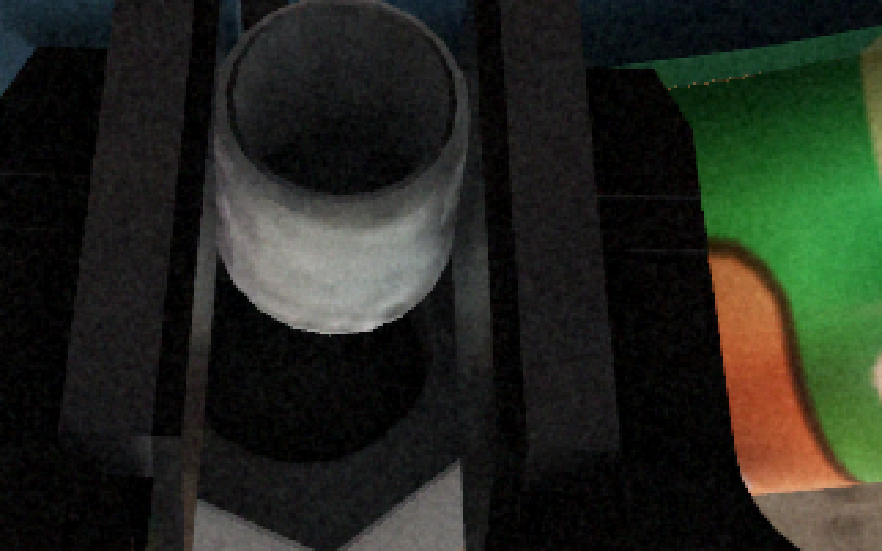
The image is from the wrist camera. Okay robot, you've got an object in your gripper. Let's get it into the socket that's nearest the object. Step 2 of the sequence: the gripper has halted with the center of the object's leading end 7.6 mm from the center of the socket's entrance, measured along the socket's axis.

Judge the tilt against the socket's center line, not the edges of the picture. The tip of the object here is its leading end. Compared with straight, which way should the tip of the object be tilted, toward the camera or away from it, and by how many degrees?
Away from the camera, 5°
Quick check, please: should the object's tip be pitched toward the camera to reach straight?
No
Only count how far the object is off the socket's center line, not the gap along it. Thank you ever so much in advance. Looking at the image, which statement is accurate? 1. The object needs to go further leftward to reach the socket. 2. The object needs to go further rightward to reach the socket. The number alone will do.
1
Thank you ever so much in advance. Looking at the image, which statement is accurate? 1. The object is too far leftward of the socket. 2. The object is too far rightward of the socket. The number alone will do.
2
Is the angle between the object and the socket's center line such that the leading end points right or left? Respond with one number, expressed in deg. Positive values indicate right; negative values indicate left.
0
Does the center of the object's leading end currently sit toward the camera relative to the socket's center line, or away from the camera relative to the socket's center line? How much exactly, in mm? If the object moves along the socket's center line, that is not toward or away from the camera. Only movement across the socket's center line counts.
4.7 mm away
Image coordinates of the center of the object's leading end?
(334, 232)
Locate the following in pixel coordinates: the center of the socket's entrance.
(302, 331)
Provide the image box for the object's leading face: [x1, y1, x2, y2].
[215, 127, 452, 342]
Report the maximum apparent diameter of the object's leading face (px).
237
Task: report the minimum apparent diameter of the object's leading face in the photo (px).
213
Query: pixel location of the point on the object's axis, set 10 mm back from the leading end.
(337, 165)
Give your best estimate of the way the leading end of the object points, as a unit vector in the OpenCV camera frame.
[-0.02, 0.56, 0.83]
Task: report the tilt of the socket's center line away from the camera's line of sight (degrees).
18
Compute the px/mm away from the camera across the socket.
13.6
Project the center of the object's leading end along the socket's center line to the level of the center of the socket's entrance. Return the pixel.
(332, 269)
